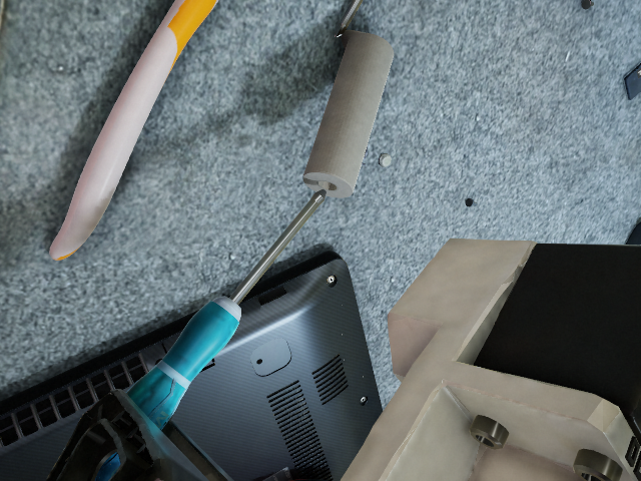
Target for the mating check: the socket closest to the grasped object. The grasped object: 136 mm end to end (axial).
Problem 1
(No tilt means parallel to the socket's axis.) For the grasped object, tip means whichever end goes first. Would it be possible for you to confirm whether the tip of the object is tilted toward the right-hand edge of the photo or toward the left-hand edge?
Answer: It is tilted toward the right-hand edge.
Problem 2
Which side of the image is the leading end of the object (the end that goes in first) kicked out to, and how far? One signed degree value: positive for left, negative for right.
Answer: -19°
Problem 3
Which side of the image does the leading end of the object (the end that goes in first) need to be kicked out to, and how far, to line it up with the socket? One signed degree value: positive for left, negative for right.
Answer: 19°
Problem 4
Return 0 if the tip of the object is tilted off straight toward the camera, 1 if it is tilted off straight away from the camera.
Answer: 1
